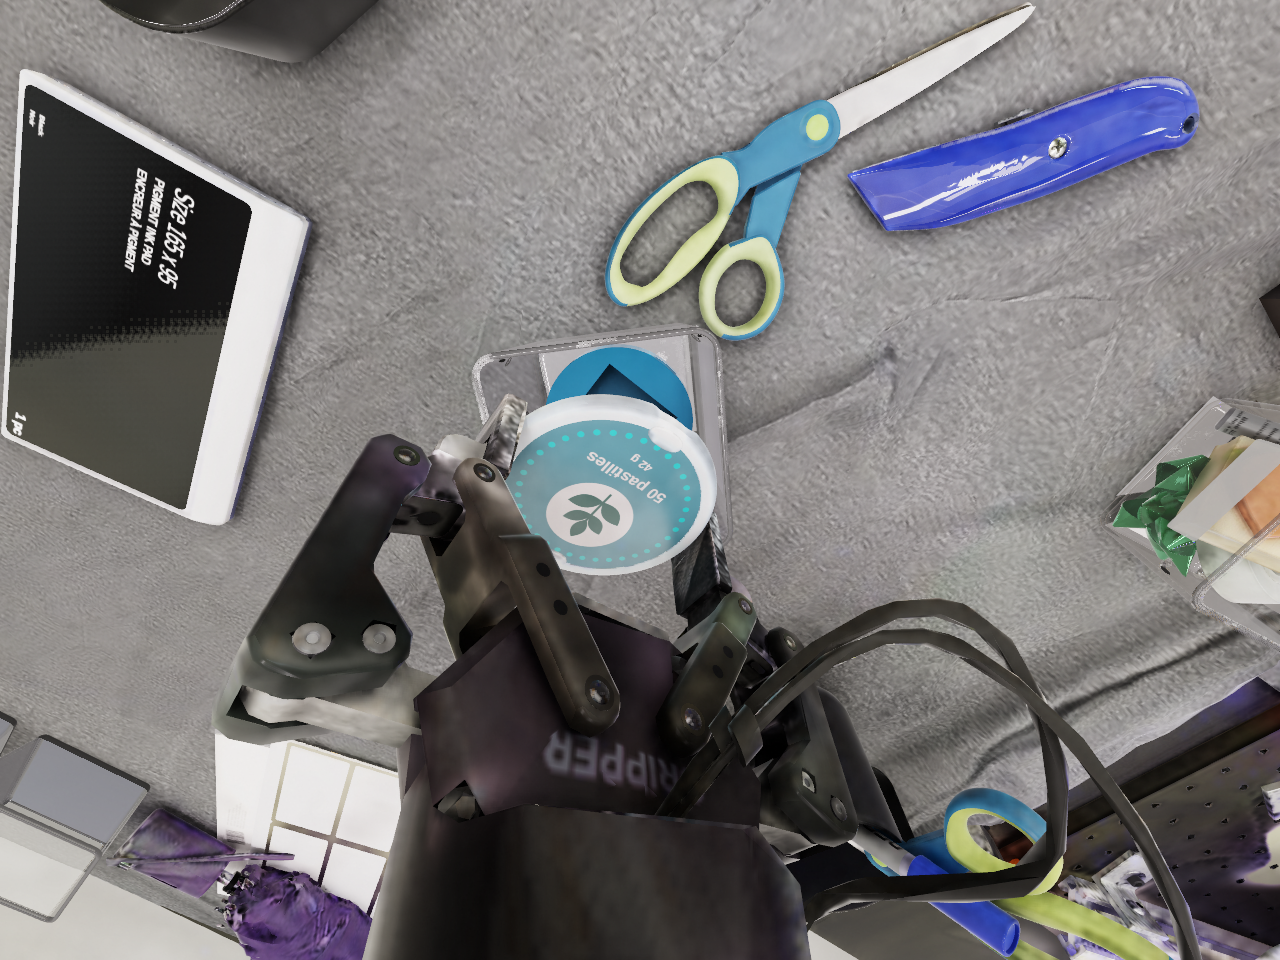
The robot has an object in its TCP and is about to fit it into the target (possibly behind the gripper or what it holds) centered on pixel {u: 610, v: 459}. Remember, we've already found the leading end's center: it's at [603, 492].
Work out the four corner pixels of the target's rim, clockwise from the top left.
[474, 361], [714, 331], [729, 546], [525, 564]

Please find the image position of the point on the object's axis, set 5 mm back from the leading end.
[603, 502]

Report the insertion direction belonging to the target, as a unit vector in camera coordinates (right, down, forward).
[0.04, -0.40, 0.92]

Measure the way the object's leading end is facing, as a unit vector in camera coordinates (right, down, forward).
[-0.03, -0.63, 0.78]

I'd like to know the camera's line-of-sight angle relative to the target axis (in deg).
22

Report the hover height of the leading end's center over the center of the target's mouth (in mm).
44.0

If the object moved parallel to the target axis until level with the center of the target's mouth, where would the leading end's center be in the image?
[614, 448]

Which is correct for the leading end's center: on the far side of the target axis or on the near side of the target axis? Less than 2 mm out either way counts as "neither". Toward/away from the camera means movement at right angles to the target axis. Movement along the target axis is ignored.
near side

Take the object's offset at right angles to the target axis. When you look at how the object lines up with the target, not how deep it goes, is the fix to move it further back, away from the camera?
Yes

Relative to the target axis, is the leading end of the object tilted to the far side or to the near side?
near side

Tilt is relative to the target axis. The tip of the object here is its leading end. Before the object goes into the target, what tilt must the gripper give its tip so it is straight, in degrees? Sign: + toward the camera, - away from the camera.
-14°
